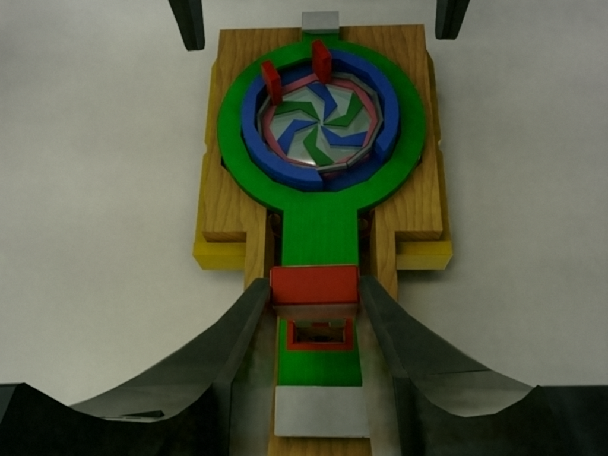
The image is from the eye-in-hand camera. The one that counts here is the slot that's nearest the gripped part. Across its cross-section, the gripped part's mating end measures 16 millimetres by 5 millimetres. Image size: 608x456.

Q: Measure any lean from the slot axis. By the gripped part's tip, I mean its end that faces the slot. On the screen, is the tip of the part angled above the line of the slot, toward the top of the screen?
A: Yes
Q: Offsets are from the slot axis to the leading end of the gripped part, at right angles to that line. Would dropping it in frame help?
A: Yes
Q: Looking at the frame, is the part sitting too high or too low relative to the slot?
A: Too high
